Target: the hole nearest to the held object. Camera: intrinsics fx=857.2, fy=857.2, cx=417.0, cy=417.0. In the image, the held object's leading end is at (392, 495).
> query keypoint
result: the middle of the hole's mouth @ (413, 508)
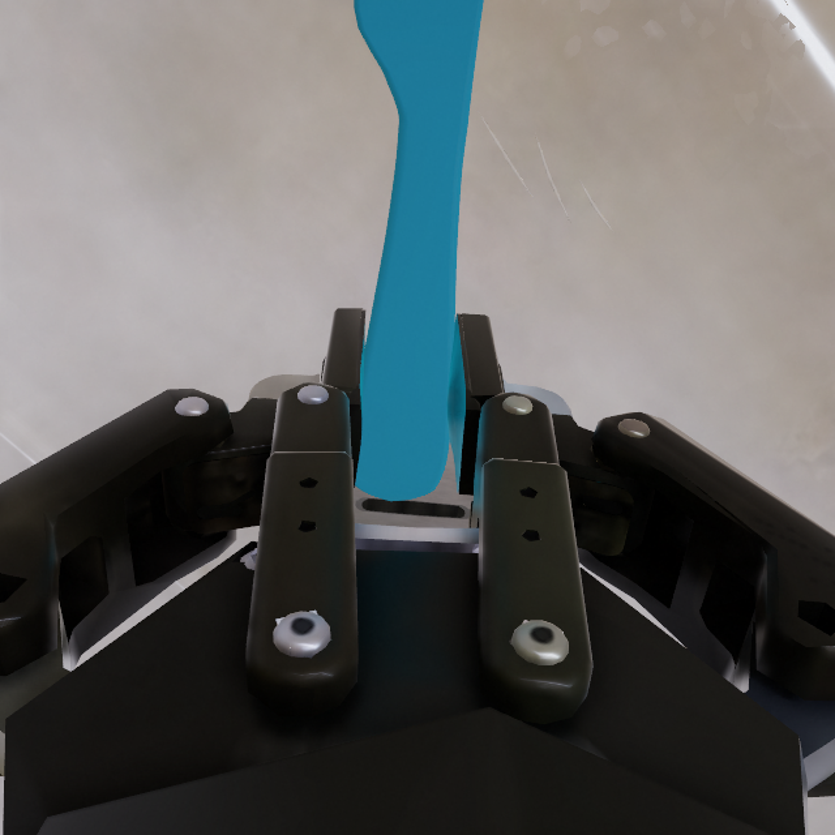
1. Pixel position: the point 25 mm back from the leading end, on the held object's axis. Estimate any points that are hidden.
(401, 410)
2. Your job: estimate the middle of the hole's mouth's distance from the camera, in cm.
22.0 cm
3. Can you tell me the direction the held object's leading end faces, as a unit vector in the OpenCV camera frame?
[-0.10, 0.83, 0.55]
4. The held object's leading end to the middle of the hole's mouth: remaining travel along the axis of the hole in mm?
7 mm
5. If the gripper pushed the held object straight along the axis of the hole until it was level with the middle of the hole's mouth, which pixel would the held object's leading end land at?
(389, 520)
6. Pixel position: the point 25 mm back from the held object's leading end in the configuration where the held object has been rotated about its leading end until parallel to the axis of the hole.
(401, 398)
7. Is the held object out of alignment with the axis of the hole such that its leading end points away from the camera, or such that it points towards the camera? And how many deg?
14.4° away
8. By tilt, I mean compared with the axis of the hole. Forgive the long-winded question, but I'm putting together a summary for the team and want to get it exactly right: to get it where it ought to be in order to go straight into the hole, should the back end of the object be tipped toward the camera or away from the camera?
Away
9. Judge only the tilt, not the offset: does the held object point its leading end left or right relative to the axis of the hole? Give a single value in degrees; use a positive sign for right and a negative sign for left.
-0.8
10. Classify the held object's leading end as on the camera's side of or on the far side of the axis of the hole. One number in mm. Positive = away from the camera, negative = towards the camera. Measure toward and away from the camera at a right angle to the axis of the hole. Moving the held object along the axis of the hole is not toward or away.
-9
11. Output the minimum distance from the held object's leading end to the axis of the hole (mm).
10
